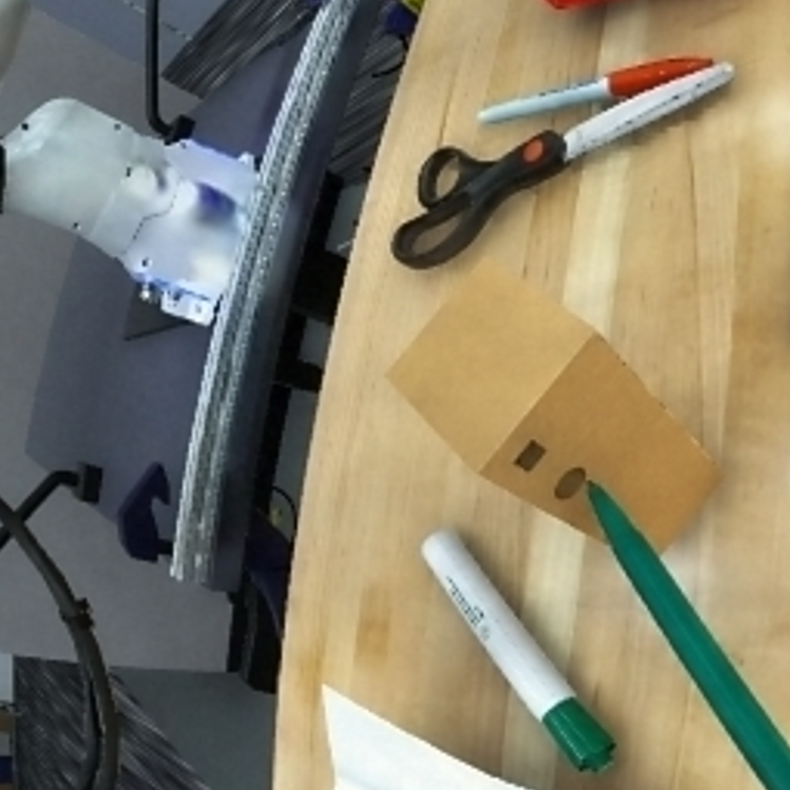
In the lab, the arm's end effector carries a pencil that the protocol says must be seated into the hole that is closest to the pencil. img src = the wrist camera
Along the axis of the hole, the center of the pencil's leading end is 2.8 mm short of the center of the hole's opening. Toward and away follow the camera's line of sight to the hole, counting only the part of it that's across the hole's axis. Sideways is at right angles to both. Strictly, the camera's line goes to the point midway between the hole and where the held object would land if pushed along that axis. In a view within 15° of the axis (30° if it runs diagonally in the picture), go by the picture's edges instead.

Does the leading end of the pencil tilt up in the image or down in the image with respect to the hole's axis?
up

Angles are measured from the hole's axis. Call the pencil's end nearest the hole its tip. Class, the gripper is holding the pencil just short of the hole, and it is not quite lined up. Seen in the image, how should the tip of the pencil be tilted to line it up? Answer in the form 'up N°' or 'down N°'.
down 14°

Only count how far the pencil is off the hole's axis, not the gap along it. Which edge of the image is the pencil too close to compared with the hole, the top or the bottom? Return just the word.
top

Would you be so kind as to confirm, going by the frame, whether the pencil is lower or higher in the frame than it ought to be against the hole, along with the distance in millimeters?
Higher, 3.5 mm

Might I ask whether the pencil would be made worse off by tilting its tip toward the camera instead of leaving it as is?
No

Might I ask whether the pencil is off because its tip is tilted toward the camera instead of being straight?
No
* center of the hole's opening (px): x=570, y=483
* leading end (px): x=587, y=480
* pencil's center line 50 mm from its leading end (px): x=689, y=637
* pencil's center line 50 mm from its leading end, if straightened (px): x=738, y=604
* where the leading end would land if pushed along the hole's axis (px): x=580, y=474
